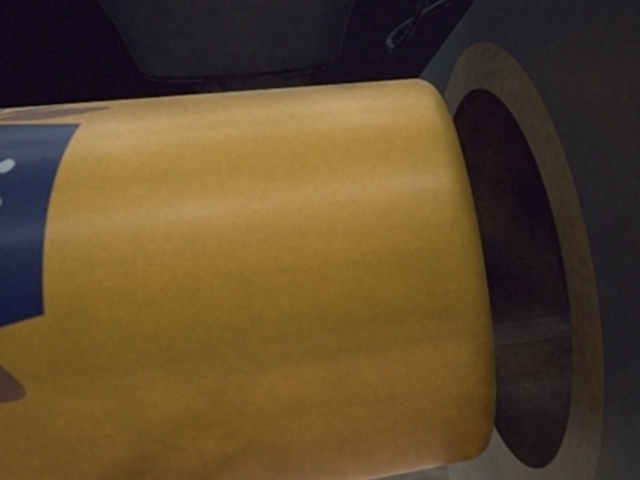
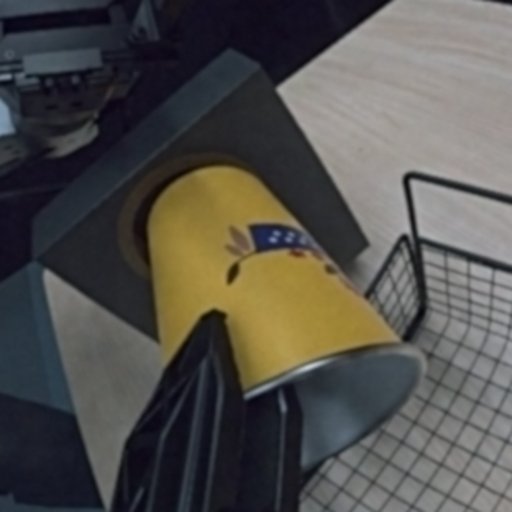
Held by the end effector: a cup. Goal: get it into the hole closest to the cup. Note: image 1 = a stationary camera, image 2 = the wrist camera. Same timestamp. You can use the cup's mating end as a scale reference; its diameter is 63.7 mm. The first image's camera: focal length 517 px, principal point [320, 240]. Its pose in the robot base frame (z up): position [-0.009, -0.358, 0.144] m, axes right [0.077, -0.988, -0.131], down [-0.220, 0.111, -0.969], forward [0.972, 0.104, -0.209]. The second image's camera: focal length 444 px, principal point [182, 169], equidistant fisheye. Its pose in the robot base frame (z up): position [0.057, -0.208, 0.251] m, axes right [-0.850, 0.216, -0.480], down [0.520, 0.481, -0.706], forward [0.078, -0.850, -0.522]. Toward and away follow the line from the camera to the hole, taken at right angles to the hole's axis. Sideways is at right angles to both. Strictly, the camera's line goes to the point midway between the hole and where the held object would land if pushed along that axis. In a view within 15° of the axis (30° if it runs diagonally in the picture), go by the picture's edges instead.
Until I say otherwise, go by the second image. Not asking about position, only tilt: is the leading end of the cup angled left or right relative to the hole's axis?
right
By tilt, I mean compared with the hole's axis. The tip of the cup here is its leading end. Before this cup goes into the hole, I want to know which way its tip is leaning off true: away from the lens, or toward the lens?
Toward the lens
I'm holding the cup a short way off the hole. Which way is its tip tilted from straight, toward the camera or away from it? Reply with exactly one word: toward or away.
toward
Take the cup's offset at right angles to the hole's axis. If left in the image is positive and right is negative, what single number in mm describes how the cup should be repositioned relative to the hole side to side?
+7.0 mm
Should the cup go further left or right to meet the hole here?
left
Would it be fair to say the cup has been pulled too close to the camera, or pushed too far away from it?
pulled
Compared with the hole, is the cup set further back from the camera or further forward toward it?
Further forward
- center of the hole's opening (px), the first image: [487, 273]
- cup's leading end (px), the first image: [454, 262]
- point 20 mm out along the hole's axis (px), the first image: [376, 287]
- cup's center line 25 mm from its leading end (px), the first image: [304, 281]
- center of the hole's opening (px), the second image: [196, 225]
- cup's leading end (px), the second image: [209, 218]
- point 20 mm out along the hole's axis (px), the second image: [209, 248]
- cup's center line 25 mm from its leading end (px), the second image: [224, 253]
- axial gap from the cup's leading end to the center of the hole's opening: 7.5 mm
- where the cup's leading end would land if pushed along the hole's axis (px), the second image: [204, 210]
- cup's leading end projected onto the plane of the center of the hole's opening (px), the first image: [499, 256]
